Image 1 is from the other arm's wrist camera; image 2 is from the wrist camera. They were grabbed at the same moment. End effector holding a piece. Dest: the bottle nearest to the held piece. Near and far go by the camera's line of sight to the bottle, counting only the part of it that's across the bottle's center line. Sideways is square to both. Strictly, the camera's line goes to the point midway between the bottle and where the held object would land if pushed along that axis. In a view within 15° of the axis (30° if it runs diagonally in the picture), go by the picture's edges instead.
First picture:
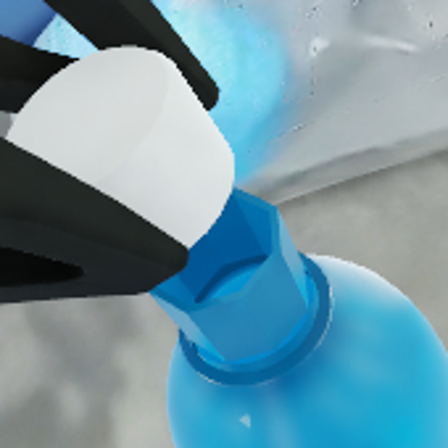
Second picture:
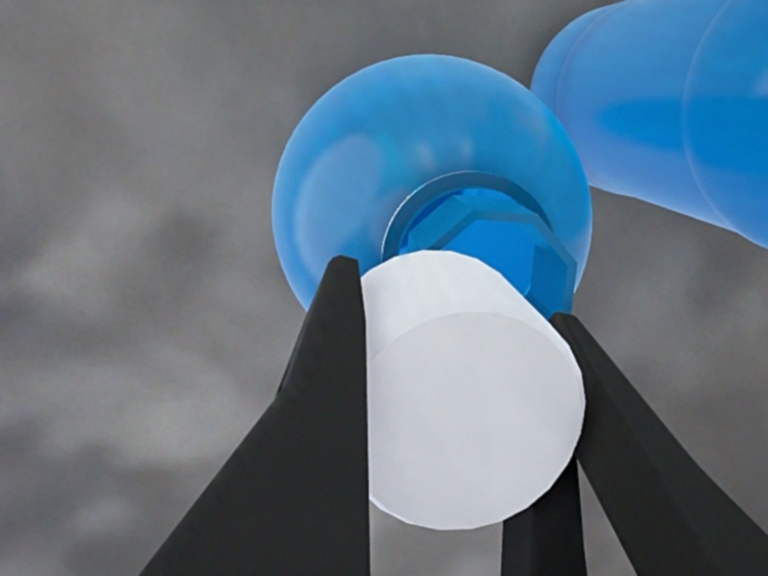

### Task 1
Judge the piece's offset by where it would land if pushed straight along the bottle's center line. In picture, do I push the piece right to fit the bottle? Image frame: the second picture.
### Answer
Yes
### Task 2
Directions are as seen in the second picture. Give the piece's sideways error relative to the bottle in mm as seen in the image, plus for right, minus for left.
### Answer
-11 mm
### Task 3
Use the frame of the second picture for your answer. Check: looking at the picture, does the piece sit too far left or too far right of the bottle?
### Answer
Too far left
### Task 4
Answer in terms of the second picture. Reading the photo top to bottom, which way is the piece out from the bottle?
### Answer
Toward the bottom
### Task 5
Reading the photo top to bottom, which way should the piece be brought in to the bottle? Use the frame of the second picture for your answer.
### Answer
Toward the top
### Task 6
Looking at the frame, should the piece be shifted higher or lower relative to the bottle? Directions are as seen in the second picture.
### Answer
Higher
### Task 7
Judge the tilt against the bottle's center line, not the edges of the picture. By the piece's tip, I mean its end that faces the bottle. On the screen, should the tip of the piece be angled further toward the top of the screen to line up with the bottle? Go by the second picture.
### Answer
No
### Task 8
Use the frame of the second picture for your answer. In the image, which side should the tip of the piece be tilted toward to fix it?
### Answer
Right
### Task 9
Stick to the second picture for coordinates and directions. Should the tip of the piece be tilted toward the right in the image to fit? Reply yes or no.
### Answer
yes
